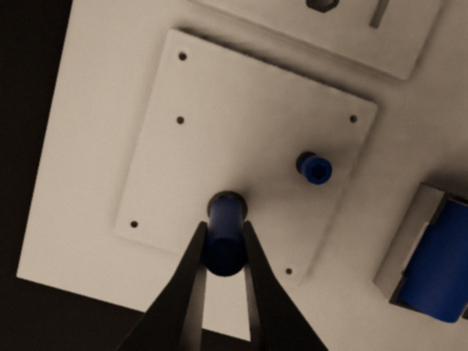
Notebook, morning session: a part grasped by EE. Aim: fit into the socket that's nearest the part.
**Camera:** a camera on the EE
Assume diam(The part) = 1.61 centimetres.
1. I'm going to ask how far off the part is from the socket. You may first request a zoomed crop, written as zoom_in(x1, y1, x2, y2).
zoom_in(140, 170, 260, 290)
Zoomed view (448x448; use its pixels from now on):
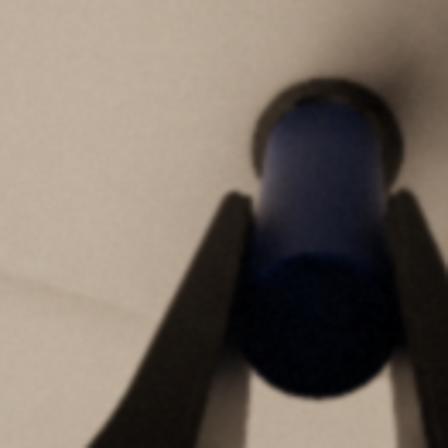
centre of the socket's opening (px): (327, 150)
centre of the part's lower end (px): (323, 153)
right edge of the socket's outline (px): (387, 150)
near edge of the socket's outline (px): (327, 93)
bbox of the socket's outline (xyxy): [268, 93, 387, 206]
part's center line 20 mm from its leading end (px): (321, 209)
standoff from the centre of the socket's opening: 1.3 mm
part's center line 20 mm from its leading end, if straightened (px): (322, 207)
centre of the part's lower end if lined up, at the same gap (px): (327, 153)
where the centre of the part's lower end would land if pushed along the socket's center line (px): (323, 150)
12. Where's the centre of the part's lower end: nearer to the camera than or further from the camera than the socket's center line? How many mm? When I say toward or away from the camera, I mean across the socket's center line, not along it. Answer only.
0.1 mm nearer
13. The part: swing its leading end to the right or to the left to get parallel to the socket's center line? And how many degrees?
0°
